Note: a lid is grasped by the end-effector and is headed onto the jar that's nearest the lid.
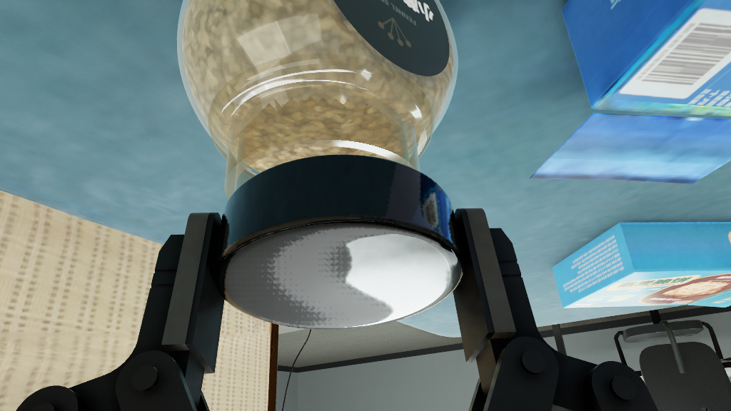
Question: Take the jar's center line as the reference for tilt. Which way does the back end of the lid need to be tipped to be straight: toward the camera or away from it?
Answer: The back end needs to be tipped away from the camera.
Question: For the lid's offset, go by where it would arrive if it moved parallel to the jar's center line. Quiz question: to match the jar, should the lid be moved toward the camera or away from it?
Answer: Away from it
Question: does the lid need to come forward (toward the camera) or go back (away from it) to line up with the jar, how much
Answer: back, 5.4 mm
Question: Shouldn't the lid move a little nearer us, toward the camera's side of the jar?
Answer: No
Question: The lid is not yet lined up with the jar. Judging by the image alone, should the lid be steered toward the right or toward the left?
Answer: Toward the left
